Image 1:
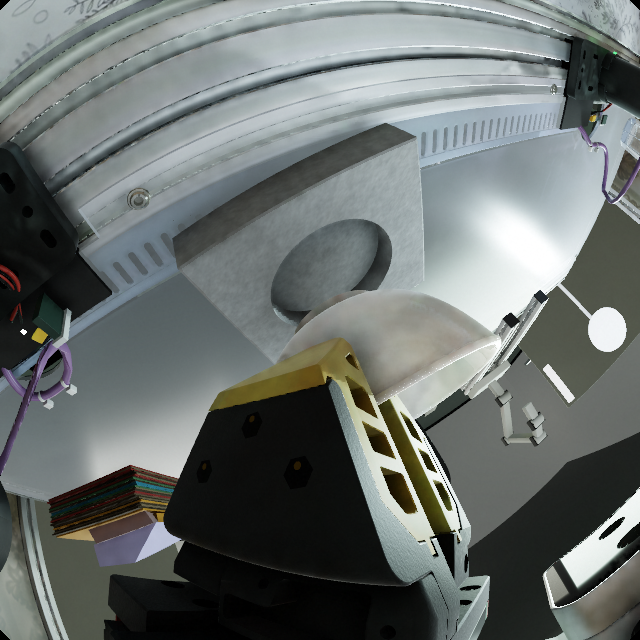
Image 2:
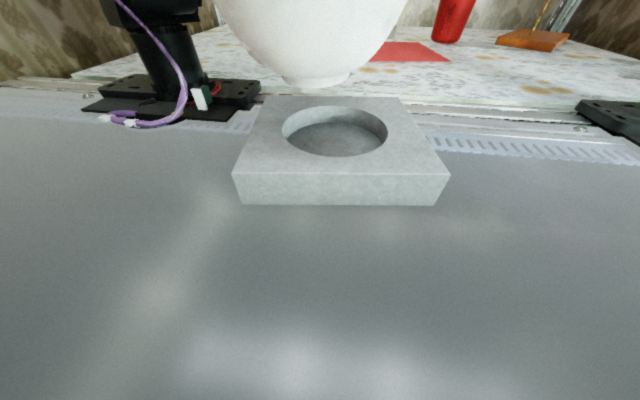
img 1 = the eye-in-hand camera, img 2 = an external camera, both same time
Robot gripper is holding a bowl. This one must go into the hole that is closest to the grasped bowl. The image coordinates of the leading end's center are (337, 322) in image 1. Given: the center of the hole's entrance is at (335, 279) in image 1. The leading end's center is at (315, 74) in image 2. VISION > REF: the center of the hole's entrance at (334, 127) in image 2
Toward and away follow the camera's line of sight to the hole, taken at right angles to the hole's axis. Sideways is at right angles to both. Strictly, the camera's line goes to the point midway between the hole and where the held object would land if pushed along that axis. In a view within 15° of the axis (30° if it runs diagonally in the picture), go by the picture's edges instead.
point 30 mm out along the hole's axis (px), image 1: (360, 311)
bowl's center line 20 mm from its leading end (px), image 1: (355, 353)
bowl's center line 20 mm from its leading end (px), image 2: (314, 41)
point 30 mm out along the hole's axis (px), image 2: (337, 88)
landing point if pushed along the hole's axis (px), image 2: (315, 120)
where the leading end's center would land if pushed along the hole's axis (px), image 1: (308, 280)

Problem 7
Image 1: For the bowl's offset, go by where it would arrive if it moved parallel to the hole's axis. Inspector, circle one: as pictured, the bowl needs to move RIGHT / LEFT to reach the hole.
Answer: Right

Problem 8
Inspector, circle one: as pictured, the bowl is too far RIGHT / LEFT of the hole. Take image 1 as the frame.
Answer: Left

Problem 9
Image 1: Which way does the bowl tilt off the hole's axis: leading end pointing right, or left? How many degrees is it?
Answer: 3.3° right

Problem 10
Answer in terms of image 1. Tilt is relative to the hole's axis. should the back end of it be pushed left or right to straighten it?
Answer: right

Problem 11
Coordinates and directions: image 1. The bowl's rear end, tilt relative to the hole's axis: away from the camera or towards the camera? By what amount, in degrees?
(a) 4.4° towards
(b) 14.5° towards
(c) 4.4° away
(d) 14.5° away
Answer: c

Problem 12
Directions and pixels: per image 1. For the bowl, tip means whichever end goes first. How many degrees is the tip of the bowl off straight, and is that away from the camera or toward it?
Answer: 4.4°, toward the camera

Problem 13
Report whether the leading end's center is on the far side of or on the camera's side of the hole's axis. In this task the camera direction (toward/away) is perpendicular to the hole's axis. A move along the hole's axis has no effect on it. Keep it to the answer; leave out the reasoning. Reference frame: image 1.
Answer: camera's side

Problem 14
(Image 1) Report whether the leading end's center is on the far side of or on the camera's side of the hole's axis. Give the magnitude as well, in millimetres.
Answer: 14 mm to the camera's side

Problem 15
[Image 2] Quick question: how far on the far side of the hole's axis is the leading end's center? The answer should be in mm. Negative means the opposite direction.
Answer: 12

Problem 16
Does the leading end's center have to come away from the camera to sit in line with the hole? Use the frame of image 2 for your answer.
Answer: no

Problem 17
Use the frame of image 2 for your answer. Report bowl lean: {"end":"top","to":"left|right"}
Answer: {"end":"top","to":"left"}
